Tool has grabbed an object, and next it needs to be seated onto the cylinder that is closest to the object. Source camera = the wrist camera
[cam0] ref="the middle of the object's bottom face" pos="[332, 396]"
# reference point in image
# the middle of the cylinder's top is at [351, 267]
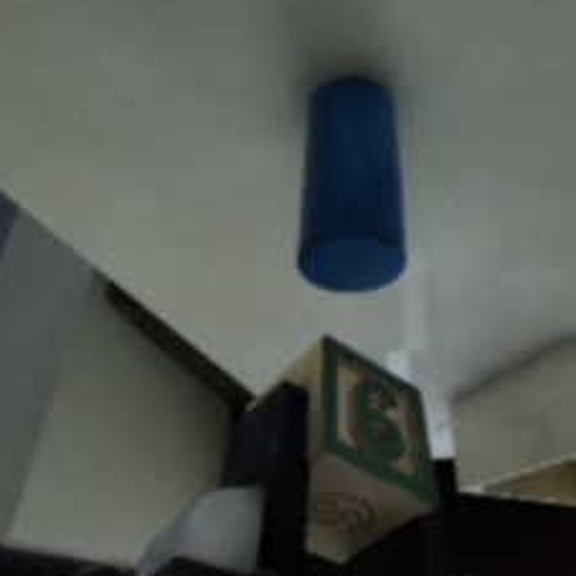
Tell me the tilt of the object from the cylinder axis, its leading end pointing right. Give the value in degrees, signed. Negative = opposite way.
-1
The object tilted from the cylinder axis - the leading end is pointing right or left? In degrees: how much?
Left, 1°
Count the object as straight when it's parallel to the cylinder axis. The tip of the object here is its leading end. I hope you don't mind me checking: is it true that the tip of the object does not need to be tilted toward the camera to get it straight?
No
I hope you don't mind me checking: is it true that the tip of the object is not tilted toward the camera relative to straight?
Yes
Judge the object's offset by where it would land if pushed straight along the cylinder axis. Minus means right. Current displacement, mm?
4.6 mm
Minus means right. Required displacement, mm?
-4.6 mm
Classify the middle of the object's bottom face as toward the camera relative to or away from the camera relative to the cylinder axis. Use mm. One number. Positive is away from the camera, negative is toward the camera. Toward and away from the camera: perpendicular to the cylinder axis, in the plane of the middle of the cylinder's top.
5.3
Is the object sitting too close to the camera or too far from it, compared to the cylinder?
Too far
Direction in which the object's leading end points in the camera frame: [-0.01, -0.61, 0.79]
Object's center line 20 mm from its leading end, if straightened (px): [331, 482]
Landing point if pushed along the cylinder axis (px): [334, 278]
